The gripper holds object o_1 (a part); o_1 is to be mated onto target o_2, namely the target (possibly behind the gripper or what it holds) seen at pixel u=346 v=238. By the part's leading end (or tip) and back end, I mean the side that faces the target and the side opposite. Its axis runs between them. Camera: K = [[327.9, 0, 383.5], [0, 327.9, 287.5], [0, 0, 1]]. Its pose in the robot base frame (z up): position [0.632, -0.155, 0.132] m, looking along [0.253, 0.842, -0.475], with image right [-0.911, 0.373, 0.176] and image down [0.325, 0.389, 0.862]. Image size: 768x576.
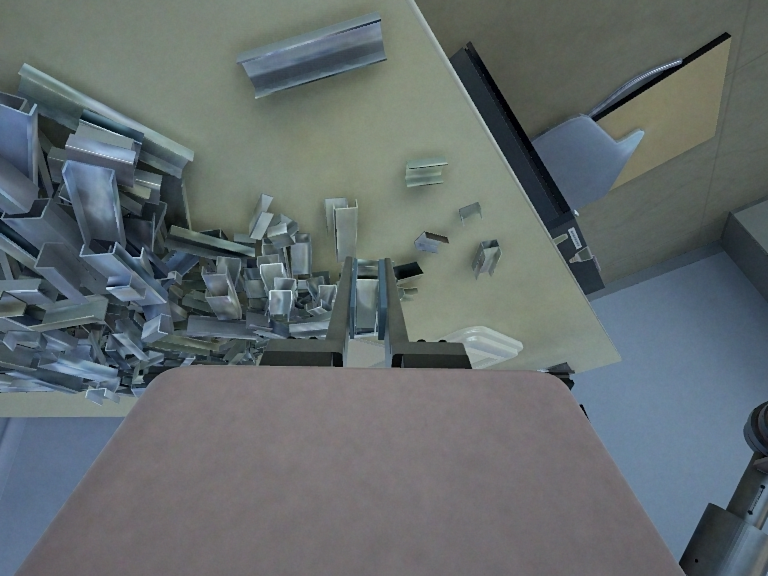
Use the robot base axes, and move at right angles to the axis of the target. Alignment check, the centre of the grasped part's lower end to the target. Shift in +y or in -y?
-y

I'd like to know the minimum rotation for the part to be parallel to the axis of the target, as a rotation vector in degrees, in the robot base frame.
[-11, -6, 0]

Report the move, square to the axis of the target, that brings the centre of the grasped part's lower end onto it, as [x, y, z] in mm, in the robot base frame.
[-3.0, -22.5, 0.0]

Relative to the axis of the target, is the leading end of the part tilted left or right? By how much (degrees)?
Right, 9°

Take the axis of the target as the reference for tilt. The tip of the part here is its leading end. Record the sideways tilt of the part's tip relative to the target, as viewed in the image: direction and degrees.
Right, 9°

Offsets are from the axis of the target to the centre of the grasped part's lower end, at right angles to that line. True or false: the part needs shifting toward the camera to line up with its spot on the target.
True

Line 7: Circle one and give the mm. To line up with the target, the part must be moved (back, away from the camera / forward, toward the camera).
Forward, toward the camera, 22.0 mm

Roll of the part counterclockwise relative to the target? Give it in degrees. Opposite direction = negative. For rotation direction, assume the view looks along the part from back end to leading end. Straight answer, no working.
1

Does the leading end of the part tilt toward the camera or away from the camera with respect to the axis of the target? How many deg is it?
Away, 8°

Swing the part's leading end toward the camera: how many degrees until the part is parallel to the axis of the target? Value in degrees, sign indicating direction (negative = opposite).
8

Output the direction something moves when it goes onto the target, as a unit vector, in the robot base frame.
[0.00, 0.00, -1.00]
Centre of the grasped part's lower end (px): (366, 305)
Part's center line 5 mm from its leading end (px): (366, 312)
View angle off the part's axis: 56°
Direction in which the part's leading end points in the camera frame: [-0.01, -0.80, 0.60]
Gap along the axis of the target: 34.4 mm
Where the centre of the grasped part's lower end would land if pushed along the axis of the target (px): (358, 258)
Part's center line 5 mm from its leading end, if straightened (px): (367, 313)
